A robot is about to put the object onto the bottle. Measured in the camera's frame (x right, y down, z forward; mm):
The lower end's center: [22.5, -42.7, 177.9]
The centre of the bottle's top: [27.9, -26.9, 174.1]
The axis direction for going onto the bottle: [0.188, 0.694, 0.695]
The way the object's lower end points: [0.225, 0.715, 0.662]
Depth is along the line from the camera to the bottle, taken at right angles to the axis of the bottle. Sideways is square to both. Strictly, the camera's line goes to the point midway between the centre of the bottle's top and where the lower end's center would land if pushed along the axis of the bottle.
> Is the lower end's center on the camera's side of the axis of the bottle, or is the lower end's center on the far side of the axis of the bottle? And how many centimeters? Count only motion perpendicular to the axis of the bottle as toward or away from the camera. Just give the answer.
Far side, 1.4 cm

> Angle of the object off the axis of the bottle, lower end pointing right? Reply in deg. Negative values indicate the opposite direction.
+2

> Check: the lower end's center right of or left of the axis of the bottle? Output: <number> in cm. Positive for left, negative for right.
+0.4

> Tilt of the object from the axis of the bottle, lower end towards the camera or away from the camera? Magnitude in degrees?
Towards, 2°
